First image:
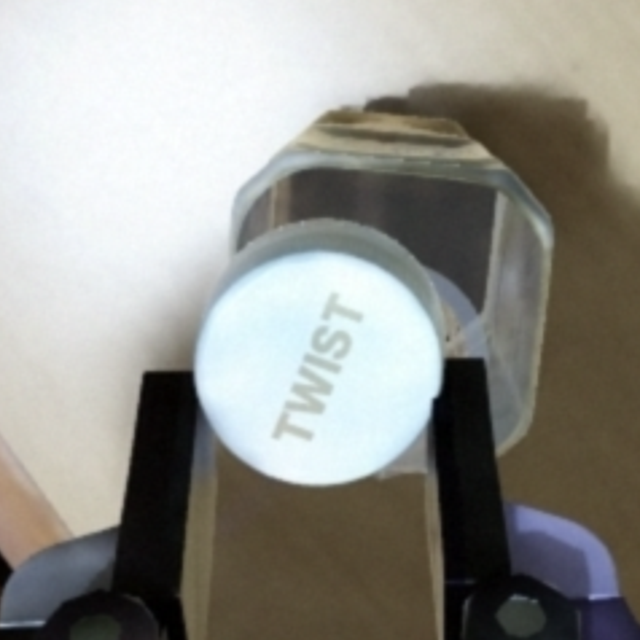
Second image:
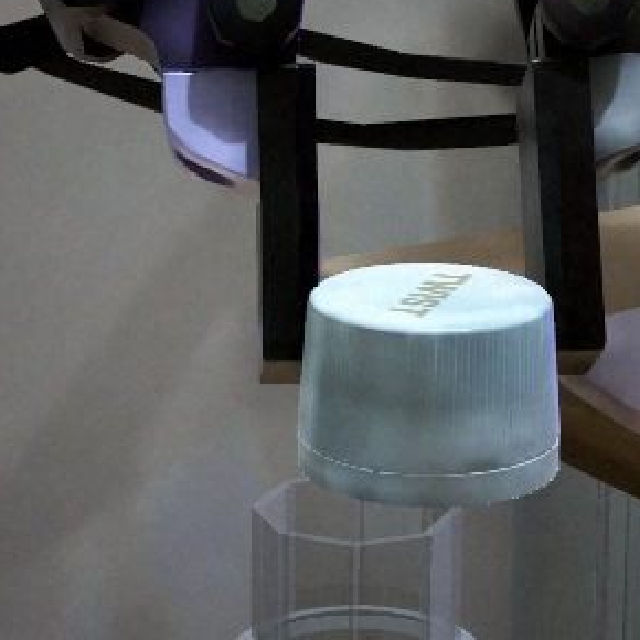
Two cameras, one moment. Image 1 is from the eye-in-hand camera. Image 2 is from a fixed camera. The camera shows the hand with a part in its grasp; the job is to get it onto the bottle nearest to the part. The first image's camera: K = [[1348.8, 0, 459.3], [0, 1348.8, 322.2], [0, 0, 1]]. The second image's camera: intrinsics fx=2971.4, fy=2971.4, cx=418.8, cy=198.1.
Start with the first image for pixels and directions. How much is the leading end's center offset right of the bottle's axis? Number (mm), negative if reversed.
-8

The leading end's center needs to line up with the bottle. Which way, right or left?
Right

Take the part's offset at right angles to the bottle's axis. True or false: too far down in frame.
False

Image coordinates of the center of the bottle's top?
(385, 391)

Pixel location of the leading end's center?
(325, 335)

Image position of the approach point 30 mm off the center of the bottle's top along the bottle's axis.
(387, 452)

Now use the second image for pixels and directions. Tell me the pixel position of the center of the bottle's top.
(358, 507)

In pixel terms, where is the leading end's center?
(428, 461)

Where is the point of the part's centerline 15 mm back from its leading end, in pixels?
(431, 345)

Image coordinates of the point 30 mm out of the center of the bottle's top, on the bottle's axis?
(360, 281)

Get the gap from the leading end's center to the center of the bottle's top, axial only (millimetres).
10

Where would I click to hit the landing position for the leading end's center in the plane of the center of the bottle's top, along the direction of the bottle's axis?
(427, 537)

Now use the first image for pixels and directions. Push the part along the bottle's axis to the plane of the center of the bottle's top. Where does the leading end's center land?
(327, 320)

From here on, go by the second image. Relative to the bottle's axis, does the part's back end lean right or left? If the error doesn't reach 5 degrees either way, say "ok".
ok
